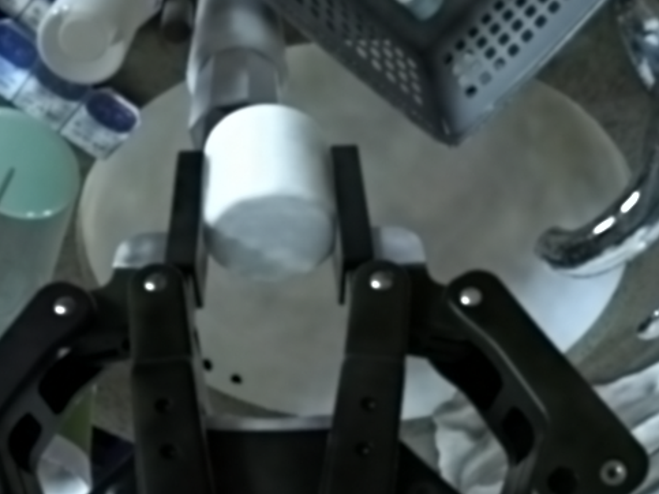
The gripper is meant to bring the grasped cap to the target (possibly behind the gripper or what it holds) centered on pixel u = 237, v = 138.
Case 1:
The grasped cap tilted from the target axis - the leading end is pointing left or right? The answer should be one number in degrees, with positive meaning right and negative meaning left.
0
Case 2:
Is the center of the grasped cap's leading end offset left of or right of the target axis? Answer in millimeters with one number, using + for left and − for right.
-8.6
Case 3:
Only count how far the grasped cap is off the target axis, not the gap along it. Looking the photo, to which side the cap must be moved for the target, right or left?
Left
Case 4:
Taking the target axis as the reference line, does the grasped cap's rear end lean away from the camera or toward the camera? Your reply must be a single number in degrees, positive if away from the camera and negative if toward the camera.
3
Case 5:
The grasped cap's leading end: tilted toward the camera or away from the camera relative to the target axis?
Toward
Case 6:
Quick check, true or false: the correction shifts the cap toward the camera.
False
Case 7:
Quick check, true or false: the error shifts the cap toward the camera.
True
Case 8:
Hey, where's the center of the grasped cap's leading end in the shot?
(267, 152)
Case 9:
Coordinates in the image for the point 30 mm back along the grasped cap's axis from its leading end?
(270, 228)
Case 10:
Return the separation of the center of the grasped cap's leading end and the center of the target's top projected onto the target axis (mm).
11.6 mm
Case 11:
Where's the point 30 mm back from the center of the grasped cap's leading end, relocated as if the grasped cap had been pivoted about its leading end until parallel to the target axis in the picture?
(270, 224)
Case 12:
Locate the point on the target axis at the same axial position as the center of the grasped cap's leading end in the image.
(236, 161)
